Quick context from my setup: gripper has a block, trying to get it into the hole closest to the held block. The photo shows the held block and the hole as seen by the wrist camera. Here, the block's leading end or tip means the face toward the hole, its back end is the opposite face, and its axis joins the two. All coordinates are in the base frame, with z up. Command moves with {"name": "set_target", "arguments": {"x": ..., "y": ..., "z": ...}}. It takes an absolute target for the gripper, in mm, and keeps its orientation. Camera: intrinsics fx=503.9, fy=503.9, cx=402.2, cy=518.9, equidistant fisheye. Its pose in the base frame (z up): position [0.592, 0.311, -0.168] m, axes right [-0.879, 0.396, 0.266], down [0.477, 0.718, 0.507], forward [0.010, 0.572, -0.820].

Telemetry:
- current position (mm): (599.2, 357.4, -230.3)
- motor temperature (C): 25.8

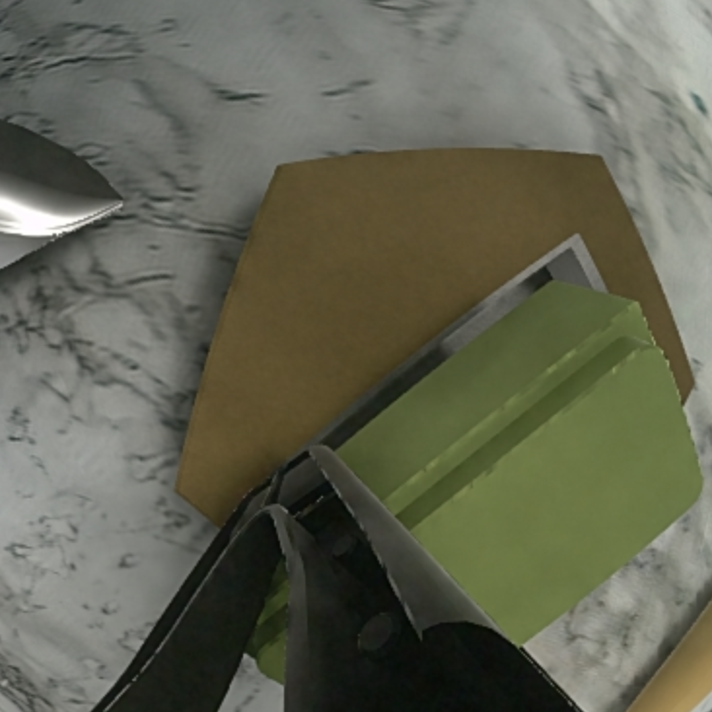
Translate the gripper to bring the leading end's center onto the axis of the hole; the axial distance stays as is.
{"name": "set_target", "arguments": {"x": 586.7, "y": 358.5, "z": -230.3}}
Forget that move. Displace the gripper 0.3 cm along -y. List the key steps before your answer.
Now at (599.2, 357.4, -230.3)
Move by (0.0, -3.0, 0.0)
x: 599.2 + 0.0 = 599.2
y: 357.4 - 3.0 = 354.4
z: -230.3 + 0.0 = -230.3
Final answer: {"name": "set_target", "arguments": {"x": 599.2, "y": 354.4, "z": -230.3}}
